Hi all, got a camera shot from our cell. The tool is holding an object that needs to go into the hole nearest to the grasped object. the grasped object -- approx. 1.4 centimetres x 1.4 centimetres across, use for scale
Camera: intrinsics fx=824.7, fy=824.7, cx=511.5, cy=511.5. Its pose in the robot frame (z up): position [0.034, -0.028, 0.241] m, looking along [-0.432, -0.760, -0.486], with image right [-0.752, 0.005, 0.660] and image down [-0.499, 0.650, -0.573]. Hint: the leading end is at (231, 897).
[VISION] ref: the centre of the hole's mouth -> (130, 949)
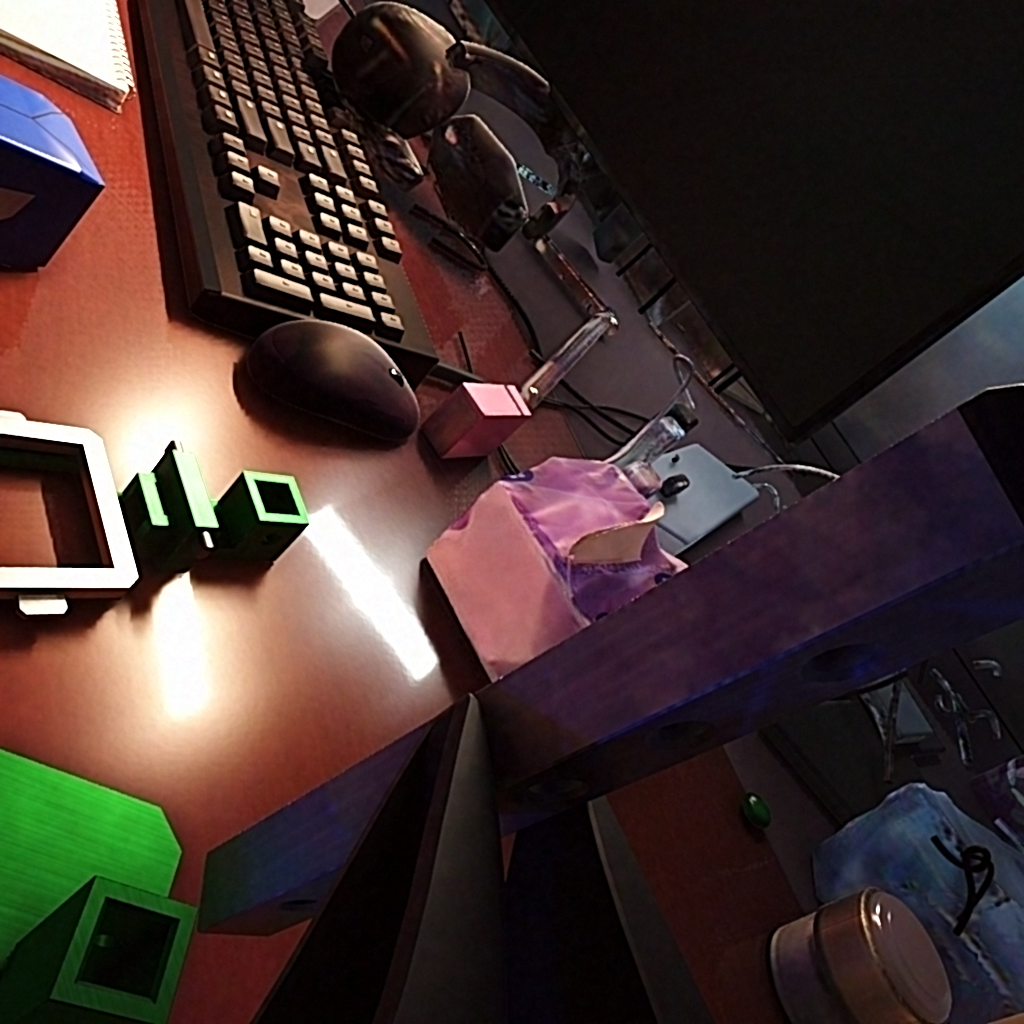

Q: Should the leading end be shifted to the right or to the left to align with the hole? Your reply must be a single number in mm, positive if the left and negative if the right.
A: 5
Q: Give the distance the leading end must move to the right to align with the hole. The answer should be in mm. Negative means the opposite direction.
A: -5
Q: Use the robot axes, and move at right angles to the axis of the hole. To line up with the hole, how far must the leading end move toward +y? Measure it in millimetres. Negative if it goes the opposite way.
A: 1
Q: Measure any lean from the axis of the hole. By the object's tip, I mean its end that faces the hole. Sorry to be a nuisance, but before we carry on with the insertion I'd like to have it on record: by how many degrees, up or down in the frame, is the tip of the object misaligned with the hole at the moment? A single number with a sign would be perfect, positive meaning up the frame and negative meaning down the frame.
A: +7°
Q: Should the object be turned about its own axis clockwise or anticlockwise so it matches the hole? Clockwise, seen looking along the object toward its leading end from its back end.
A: Clockwise
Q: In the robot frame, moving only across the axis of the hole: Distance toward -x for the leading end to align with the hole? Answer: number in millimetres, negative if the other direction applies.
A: -5
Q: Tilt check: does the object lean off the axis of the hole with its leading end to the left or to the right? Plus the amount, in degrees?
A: 0°
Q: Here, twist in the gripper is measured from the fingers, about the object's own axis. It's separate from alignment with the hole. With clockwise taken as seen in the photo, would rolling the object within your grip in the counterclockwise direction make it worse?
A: Yes
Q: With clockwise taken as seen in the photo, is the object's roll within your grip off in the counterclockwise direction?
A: Yes
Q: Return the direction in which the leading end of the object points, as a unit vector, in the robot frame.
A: [-0.01, -0.11, -0.99]
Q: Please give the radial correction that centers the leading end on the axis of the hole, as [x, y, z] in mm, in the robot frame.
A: [4.9, 0.8, 0.0]
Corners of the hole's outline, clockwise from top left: (107, 900), (176, 921), (153, 1000), (77, 981)
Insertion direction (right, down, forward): [-0.66, 0.57, 0.49]
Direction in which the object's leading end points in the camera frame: [-0.65, 0.50, 0.57]
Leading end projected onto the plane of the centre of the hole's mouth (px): (153, 951)
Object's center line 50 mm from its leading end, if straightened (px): (385, 789)
